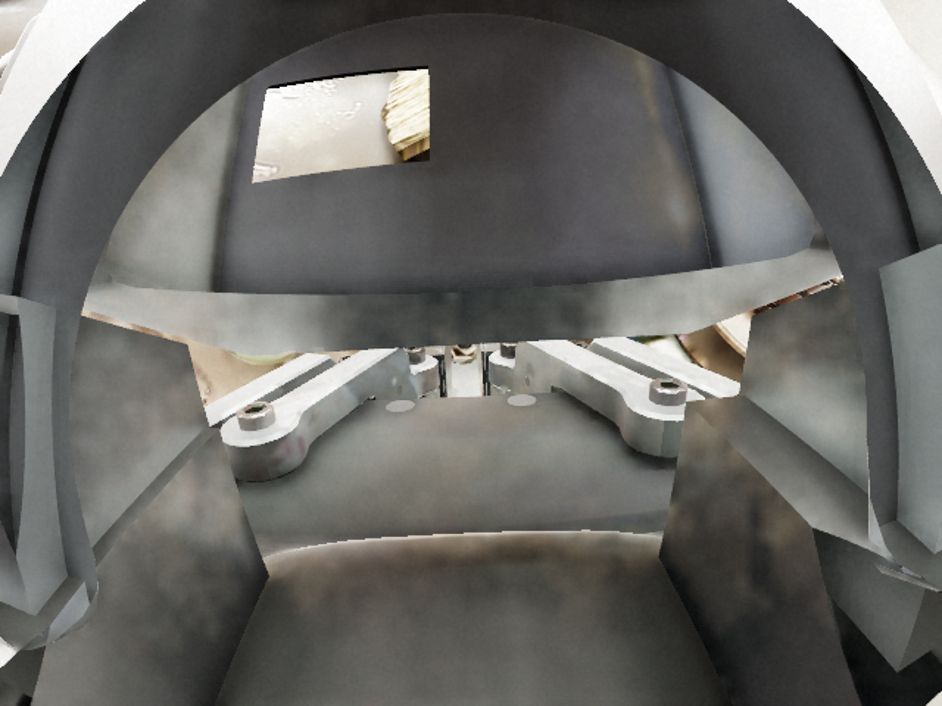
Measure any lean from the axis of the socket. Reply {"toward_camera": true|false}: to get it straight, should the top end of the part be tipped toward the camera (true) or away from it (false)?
{"toward_camera": false}
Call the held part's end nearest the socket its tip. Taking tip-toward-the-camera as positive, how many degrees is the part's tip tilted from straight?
-16.3 degrees
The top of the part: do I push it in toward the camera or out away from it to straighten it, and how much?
Out away from the camera, 16.3 degrees
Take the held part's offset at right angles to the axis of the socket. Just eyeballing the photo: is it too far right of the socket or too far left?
It's too far left.
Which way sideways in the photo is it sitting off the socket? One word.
left
